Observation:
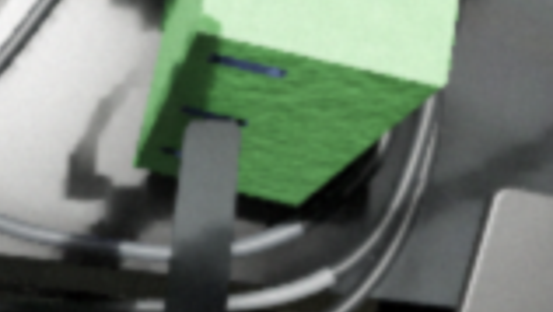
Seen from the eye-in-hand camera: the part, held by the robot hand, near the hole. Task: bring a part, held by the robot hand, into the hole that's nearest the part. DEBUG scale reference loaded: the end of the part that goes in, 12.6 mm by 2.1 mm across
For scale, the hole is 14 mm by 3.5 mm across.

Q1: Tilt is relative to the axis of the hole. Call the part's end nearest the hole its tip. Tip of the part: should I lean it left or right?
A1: Right.

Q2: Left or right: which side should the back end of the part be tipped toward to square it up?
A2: Left

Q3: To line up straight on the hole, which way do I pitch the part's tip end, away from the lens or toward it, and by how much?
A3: Toward the lens, 8°

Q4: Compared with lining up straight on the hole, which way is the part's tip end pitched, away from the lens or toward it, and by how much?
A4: Away from the lens, 8°
